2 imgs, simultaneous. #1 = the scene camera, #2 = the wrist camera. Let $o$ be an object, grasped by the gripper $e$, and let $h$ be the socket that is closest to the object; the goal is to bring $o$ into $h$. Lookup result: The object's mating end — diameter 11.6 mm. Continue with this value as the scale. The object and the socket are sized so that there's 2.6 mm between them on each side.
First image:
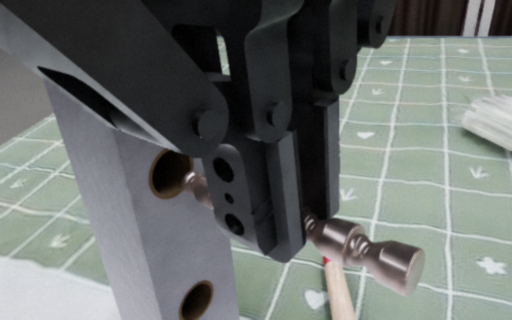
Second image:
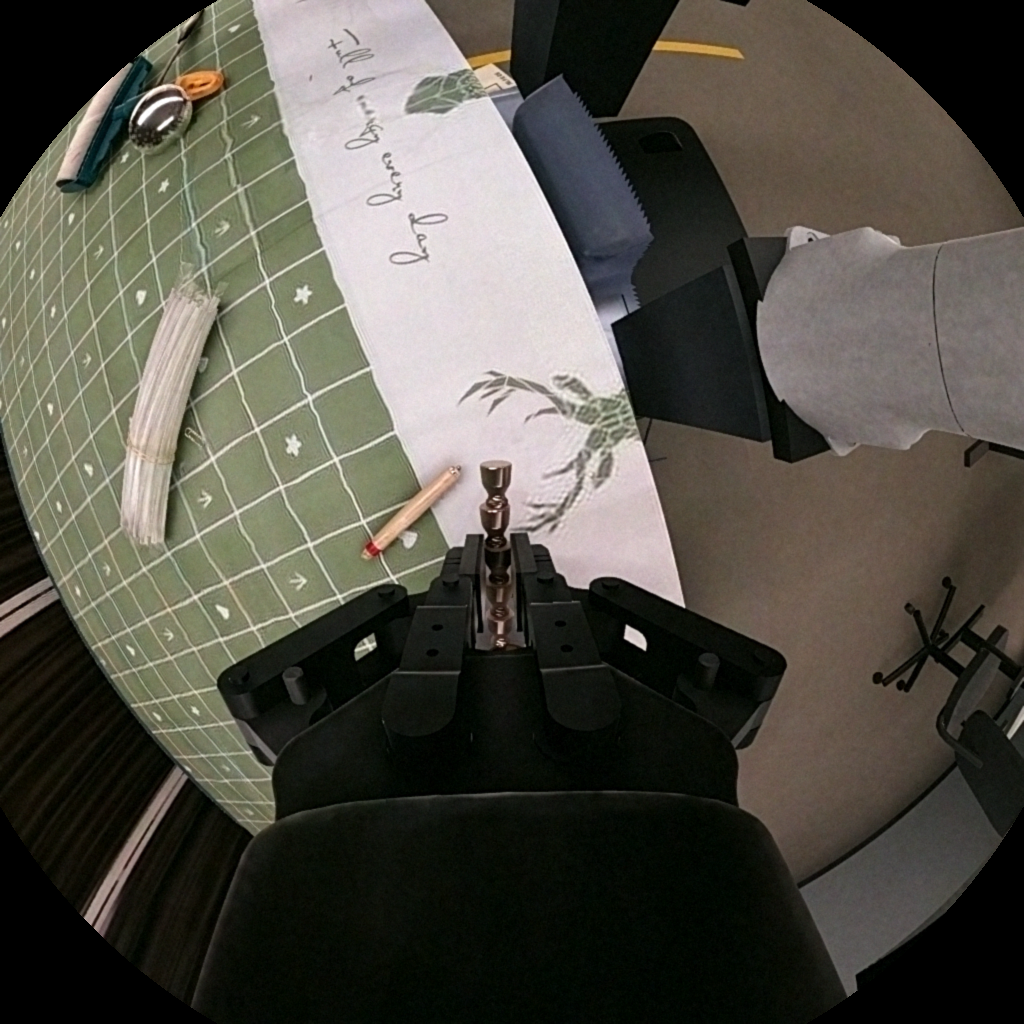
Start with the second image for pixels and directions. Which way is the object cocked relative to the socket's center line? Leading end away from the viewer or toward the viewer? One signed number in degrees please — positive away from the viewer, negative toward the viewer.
3.3
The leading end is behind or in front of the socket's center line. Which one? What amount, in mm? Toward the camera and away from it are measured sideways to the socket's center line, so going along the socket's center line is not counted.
3.4 mm behind
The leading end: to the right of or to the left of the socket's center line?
left
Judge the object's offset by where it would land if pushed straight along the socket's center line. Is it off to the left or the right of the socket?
left
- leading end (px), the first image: [189, 181]
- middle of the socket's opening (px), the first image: [172, 172]
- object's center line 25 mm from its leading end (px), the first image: [242, 202]
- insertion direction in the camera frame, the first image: [-0.77, -0.27, 0.58]
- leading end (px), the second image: [500, 642]
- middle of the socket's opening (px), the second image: [507, 656]
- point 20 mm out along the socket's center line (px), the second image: [505, 618]
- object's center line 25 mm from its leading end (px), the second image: [498, 594]
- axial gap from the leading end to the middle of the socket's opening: 5.5 mm
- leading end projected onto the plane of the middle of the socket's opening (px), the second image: [501, 652]
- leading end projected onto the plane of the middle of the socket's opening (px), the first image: [179, 176]
